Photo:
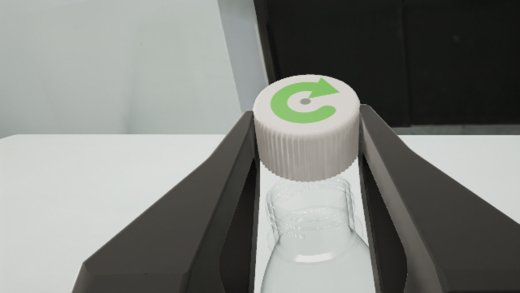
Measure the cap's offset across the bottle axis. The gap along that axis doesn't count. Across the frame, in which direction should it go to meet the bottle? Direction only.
left

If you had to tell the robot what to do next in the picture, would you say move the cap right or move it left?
I'd say move it left.

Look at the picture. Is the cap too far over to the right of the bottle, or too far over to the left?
right

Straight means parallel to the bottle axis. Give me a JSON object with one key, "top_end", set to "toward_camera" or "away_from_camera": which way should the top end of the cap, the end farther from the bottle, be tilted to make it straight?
{"top_end": "away_from_camera"}

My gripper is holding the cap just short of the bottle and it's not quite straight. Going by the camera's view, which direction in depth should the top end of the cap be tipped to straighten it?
Away from the camera

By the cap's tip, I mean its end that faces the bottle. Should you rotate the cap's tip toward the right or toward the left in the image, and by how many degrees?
Toward the right, 4°

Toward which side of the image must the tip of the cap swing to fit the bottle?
Right
